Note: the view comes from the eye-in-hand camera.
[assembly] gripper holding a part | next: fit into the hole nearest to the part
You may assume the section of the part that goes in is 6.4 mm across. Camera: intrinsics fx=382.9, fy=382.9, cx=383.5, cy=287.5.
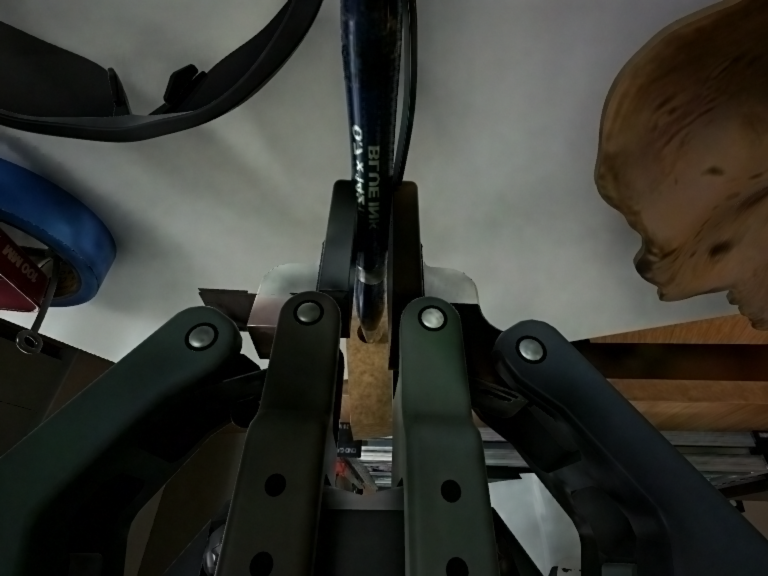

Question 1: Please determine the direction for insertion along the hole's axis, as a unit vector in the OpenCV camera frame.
[-0.02, 0.57, 0.82]

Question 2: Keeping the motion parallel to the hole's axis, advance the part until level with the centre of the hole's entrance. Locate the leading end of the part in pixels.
[369, 346]

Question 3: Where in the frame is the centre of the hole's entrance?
[369, 332]

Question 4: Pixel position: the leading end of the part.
[369, 341]

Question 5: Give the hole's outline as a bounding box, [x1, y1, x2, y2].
[357, 321, 382, 343]

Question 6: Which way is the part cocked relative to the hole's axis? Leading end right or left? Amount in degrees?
1 deg left

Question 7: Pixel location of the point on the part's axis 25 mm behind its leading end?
[370, 312]

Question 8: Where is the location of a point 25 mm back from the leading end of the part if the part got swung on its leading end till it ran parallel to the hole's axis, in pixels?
[368, 312]

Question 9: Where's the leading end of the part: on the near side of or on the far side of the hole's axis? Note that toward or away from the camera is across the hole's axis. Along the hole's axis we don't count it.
near side

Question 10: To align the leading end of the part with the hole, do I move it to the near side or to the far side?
far side
